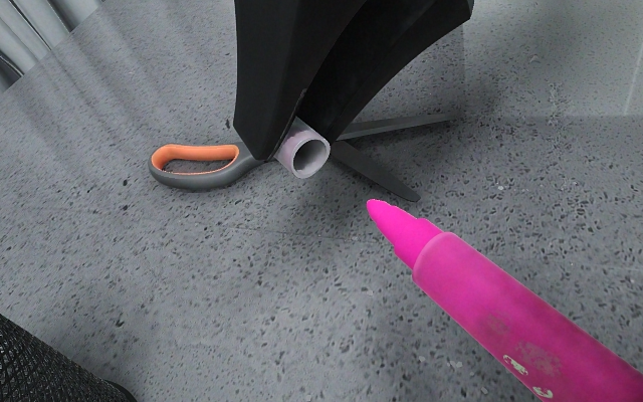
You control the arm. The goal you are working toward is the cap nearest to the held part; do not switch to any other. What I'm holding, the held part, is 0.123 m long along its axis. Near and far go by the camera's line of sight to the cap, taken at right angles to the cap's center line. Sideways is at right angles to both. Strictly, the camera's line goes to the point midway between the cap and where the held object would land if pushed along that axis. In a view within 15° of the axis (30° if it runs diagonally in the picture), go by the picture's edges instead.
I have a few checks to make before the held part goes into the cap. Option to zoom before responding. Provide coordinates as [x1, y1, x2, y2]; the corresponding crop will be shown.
[220, 40, 450, 270]
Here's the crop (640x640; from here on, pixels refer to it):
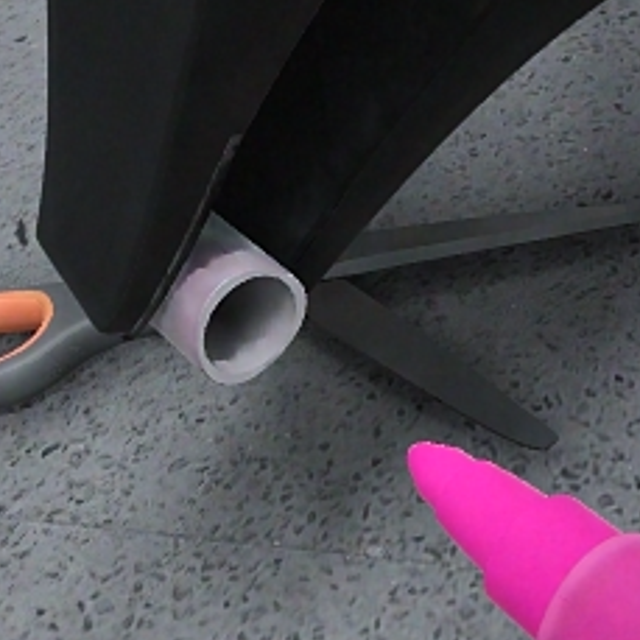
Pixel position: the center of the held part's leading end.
(412, 450)
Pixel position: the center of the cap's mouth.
(250, 325)
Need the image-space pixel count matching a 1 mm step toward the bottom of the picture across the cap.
8.9
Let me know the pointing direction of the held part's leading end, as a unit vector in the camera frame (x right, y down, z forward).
[-0.56, -0.51, 0.66]
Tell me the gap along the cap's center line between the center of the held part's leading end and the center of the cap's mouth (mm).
30.0 mm
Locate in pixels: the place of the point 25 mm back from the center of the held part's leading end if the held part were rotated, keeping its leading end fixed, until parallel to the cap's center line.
(599, 608)
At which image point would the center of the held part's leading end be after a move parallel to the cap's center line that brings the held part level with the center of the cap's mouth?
(242, 305)
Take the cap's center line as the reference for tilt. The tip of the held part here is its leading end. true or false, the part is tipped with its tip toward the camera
false
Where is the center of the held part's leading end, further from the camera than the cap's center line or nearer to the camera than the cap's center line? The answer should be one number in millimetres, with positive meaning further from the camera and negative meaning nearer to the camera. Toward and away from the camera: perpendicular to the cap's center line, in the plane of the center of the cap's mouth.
-3.0
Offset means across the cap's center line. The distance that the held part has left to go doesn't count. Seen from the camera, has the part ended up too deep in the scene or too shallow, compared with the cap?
Too shallow
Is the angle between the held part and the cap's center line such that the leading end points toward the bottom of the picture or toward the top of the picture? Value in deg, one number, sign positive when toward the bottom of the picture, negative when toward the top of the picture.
0.6
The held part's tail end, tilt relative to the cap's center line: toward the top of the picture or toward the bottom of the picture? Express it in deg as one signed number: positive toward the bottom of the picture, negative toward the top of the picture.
-0.6
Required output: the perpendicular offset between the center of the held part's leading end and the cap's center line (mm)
3.2 mm
